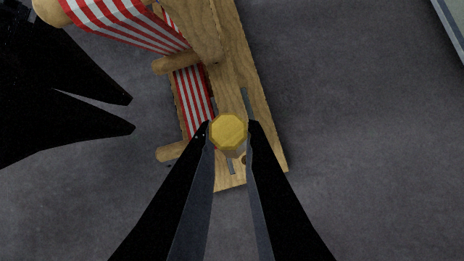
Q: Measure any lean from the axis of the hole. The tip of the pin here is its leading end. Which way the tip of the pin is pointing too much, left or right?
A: It points too much to the left.
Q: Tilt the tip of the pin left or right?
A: Right
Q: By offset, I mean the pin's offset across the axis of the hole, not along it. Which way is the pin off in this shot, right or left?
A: It's off to the left.
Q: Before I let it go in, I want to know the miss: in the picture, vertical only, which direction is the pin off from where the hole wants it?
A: Up
